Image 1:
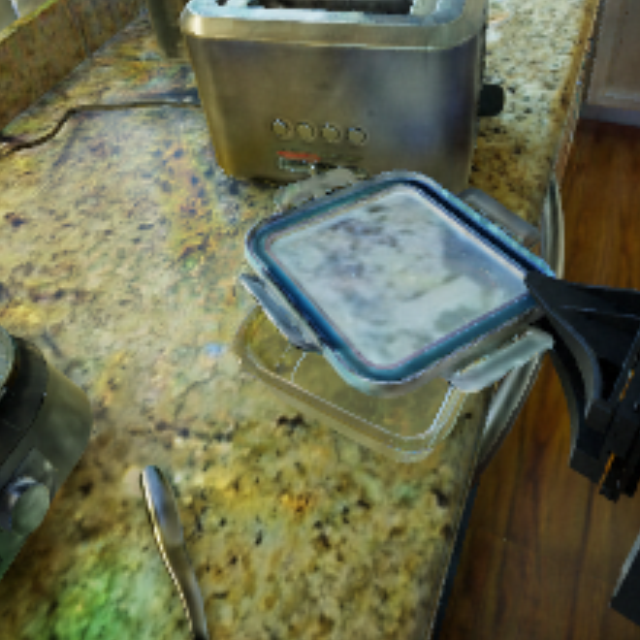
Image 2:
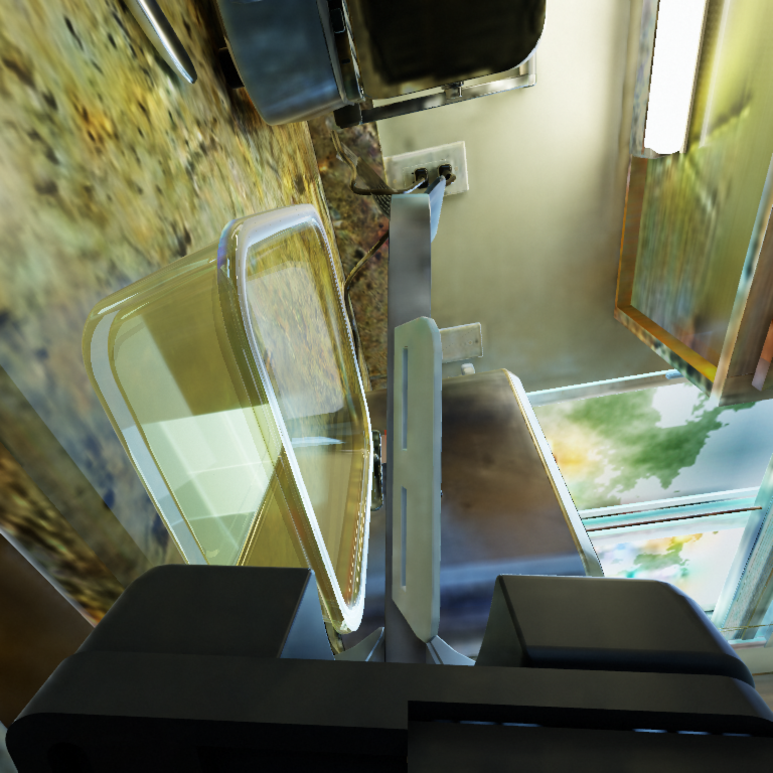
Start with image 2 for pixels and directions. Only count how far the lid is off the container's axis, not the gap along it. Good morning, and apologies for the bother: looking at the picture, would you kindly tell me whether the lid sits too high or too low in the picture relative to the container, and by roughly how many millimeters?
Too low, by 25 mm

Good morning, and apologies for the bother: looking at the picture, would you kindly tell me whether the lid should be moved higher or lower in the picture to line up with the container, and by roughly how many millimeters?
Higher, by 25 mm

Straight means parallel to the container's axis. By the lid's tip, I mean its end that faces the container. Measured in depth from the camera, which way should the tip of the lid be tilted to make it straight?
Away from the camera

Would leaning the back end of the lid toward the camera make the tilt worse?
No

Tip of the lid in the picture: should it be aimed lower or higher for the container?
lower

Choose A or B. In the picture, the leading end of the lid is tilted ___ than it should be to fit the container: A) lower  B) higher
B
